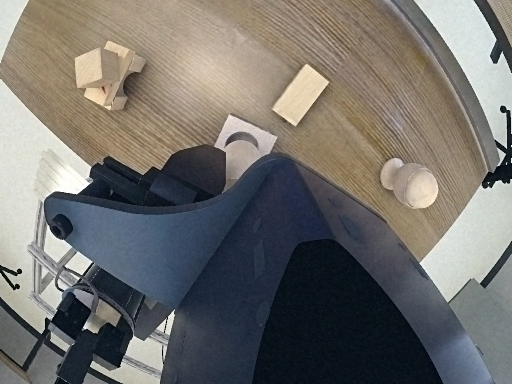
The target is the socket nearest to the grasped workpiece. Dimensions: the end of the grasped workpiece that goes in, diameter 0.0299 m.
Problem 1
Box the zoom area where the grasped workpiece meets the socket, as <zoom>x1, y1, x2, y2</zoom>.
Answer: <zoom>210, 100, 310, 200</zoom>
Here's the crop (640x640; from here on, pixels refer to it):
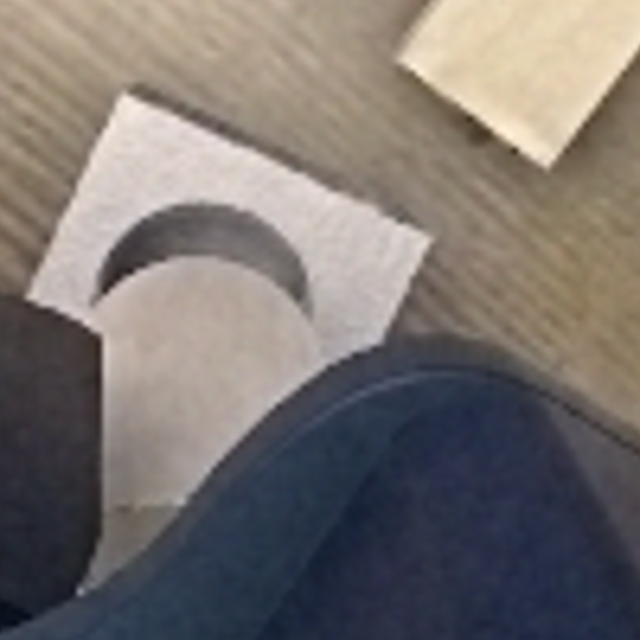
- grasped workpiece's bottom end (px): (196, 383)
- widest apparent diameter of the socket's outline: 222 px
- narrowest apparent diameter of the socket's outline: 215 px
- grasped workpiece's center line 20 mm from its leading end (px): (197, 427)
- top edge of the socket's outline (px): (200, 201)
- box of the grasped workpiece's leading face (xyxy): [69, 257, 323, 504]
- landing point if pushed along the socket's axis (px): (200, 330)
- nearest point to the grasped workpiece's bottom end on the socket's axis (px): (198, 361)

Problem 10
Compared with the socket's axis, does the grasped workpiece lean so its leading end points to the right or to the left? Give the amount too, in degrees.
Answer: left, 1°

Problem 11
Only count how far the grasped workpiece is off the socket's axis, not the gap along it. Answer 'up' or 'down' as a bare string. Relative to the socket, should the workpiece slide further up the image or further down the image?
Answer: up

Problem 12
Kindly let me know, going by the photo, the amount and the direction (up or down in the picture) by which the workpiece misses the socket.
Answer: Down, 3 mm
